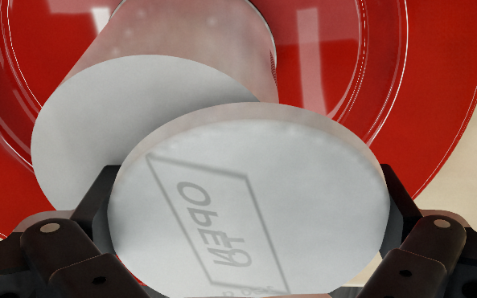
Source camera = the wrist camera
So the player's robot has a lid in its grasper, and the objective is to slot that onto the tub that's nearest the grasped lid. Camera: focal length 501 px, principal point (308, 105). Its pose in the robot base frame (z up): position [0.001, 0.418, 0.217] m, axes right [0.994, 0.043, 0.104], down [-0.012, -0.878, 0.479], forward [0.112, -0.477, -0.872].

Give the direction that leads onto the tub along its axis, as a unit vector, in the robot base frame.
[0.00, 0.00, -1.00]

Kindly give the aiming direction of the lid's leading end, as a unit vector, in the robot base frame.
[0.00, 0.12, -0.99]

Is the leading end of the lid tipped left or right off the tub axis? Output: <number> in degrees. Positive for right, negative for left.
-1

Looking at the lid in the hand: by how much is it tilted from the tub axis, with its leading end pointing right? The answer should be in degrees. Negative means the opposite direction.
-1

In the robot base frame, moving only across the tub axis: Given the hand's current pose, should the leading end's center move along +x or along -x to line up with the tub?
-x

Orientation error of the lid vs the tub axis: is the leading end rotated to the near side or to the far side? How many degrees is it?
7° to the near side

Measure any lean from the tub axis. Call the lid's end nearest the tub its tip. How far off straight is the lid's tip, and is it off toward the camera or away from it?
7°, toward the camera

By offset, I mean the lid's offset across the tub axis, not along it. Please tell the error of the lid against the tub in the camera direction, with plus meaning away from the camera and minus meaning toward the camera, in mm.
+5 mm

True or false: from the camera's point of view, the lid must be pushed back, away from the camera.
False
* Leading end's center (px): (253, 210)
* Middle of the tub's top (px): (162, 166)
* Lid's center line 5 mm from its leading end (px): (253, 223)
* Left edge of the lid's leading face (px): (112, 201)
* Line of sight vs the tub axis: 37°
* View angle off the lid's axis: 47°
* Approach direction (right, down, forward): [-0.10, -0.48, 0.87]
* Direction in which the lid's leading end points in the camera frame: [-0.10, -0.58, 0.81]

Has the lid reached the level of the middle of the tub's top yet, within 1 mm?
No
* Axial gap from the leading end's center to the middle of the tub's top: 11 mm
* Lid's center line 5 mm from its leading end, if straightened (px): (253, 221)
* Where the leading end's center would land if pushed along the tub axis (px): (253, 186)
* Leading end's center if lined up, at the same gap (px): (156, 190)
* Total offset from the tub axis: 28 mm
